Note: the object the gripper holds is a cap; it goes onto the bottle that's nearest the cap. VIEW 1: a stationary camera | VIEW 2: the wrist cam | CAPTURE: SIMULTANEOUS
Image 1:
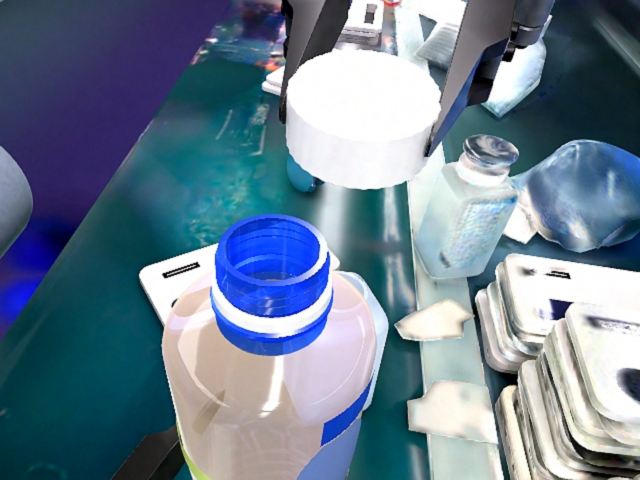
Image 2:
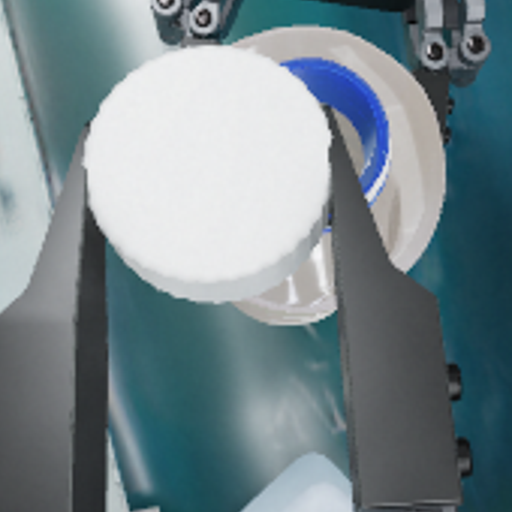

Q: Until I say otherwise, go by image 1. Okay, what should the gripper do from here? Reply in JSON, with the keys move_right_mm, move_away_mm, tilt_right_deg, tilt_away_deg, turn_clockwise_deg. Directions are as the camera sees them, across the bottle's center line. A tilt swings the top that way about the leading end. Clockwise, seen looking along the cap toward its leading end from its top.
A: {"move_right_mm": -20.1, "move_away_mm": -10.2, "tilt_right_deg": 1, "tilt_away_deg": 8, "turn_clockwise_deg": 0}
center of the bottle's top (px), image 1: x=273, y=247
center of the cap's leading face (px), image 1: x=358, y=140
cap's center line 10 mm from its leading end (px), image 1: x=362, y=107
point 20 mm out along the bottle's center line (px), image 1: x=274, y=186
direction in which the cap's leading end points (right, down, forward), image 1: [-0.05, 0.66, 0.75]
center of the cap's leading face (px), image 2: x=217, y=189
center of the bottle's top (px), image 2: x=309, y=132
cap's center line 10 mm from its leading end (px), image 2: x=211, y=169
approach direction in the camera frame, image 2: [-0.03, 0.14, 0.99]
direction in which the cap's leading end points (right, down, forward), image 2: [0.00, 0.28, 0.96]
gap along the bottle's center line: 29.3 mm
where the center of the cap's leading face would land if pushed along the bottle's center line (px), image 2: x=226, y=214
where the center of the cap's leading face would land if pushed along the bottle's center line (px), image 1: x=346, y=229
